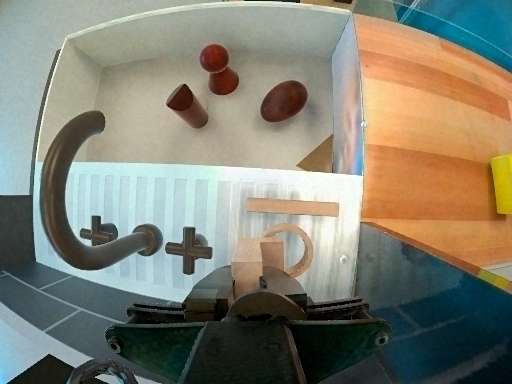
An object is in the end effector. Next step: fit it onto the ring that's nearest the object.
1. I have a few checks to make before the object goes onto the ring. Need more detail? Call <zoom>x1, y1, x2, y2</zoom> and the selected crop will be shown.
<zoom>180, 160, 350, 330</zoom>
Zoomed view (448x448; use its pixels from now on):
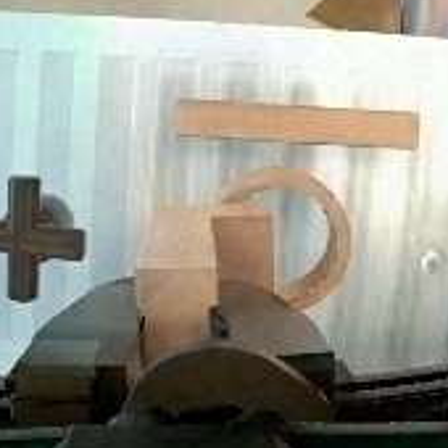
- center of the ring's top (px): (278, 245)
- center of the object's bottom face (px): (211, 256)
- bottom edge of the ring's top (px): (276, 316)
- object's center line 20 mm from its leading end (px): (213, 279)
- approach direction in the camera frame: [0.05, 0.01, 1.00]
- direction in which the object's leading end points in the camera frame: [-0.02, -0.01, 1.00]
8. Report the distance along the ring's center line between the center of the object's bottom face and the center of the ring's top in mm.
Unclear when looking along the axis: about 0 to 12 mm. A side view would help.
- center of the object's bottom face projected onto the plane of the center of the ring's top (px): (211, 254)
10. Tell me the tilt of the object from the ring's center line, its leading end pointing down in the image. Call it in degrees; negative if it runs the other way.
-1
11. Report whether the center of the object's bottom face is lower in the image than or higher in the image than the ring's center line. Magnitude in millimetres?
lower, 2 mm
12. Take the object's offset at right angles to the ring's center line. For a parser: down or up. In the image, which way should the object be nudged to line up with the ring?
up
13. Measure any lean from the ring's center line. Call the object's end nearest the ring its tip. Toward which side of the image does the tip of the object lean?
Left
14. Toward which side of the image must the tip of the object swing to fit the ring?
Right
